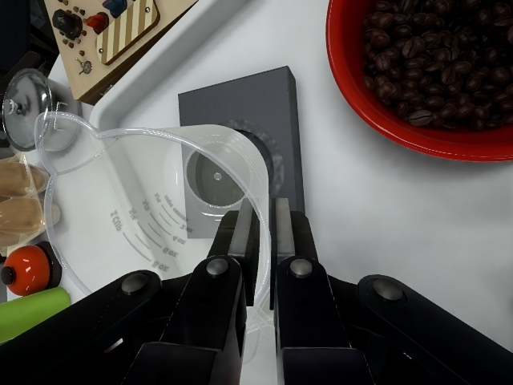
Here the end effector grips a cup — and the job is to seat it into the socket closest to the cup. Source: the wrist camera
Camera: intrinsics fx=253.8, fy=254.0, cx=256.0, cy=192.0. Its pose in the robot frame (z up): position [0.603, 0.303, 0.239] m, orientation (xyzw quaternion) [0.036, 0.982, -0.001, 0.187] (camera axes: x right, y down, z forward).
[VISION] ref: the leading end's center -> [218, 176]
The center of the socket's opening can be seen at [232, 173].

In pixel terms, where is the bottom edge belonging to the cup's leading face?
[217, 214]

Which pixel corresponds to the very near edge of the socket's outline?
[273, 178]

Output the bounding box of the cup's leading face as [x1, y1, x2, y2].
[176, 132, 260, 214]

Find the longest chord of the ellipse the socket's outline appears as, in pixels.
88

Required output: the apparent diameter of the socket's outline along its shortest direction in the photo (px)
78

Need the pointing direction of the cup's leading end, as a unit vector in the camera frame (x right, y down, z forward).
[0.12, -0.36, 0.93]

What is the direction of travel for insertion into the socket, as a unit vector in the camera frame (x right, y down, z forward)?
[0.37, -0.01, 0.93]

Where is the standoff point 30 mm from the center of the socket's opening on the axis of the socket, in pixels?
[213, 171]

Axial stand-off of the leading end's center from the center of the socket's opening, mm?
41.6 mm

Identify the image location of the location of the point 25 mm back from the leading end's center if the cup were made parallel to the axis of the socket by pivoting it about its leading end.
[195, 173]

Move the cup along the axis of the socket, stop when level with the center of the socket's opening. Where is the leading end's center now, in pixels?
[244, 178]

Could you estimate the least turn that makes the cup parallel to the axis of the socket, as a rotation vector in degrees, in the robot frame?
[21, 12, 0]

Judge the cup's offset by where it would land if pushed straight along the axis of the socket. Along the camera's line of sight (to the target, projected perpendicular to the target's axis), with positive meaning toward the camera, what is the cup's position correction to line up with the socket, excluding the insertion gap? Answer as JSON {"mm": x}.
{"mm": -11.2}

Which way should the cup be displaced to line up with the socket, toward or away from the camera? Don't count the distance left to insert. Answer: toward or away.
away

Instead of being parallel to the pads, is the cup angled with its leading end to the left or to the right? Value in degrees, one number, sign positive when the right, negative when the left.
+4

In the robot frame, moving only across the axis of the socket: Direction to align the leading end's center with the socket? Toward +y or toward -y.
-y

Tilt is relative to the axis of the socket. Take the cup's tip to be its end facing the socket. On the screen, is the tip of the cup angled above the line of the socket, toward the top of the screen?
Yes

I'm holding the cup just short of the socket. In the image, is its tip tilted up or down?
Up

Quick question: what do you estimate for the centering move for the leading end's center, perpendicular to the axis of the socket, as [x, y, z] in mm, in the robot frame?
[10.4, -5.0, 0.0]

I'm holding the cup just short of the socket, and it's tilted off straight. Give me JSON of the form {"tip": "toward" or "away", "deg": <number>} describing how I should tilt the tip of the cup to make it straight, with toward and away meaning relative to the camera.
{"tip": "toward", "deg": 16}

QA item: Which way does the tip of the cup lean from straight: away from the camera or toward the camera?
The tip leans 16° away from the camera.
